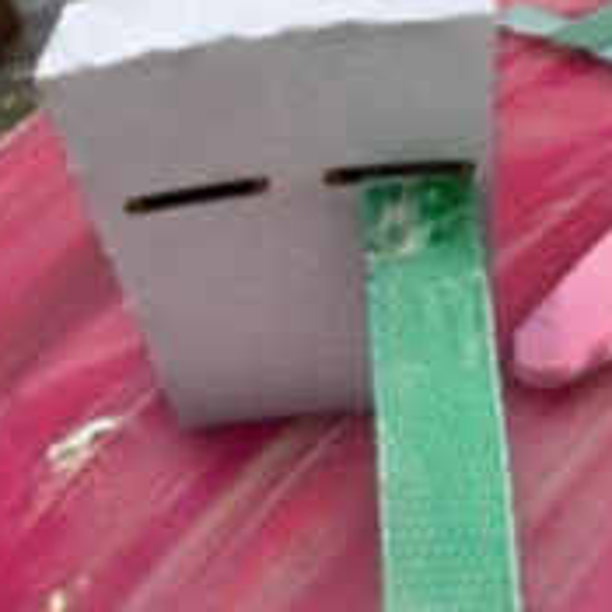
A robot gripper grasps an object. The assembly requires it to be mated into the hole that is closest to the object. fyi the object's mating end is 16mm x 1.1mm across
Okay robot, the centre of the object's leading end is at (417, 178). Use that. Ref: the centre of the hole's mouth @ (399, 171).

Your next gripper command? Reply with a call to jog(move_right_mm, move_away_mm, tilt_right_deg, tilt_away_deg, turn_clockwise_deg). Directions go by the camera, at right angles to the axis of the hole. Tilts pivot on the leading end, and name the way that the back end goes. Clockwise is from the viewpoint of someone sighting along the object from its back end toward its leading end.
jog(-2.6, -0.4, 0, -7, -1)
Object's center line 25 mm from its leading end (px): (423, 296)
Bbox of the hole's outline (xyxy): [336, 161, 461, 183]
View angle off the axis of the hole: 36°
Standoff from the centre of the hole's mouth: 1.5 mm
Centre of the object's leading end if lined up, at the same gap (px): (399, 177)
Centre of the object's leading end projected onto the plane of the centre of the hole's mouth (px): (417, 173)
